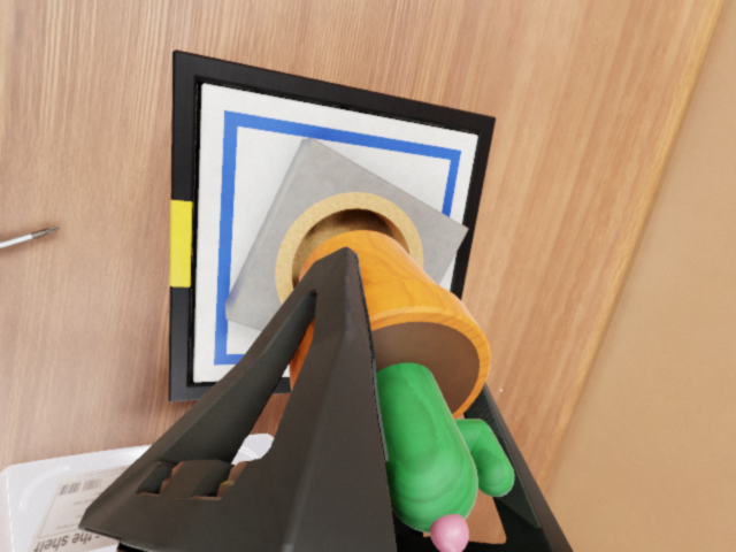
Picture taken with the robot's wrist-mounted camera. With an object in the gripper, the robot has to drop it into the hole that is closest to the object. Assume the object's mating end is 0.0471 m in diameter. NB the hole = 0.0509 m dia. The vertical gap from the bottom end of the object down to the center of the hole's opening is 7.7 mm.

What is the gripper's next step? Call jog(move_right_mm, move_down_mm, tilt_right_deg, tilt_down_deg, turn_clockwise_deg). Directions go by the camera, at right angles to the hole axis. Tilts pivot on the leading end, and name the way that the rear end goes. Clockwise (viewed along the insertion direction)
jog(1.9, -1.2, 6, -17, 0)
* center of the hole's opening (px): (354, 271)
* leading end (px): (355, 279)
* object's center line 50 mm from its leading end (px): (391, 374)
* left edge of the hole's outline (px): (291, 277)
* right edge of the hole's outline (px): (410, 265)
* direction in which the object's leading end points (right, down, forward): [-0.23, -0.55, 0.80]
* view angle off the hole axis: 24.1°
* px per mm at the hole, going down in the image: 2.4
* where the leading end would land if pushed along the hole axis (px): (349, 274)
